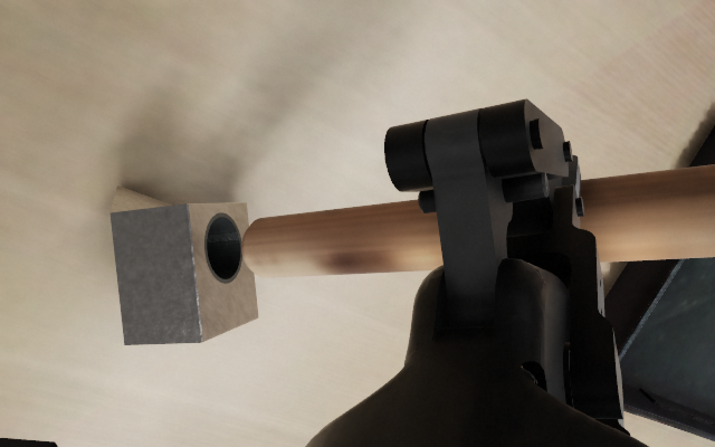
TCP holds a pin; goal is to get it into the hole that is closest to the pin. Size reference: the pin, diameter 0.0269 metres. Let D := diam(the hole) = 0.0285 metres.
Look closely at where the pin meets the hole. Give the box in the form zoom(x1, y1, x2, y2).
zoom(160, 117, 490, 447)
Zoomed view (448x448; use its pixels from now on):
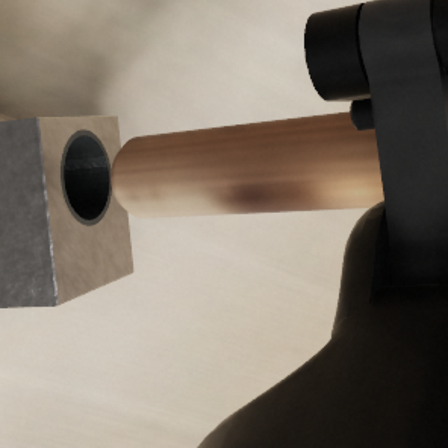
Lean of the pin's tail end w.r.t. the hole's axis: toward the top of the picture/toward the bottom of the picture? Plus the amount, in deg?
0 degrees
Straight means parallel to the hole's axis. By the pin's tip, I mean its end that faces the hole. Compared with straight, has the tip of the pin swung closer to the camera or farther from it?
farther
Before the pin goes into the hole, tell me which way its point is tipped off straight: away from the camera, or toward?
Away
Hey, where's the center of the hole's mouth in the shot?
[87, 177]
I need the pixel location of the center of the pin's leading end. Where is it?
[133, 178]
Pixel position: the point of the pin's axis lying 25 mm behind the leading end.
[194, 173]
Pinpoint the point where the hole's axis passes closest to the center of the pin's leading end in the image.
[133, 173]
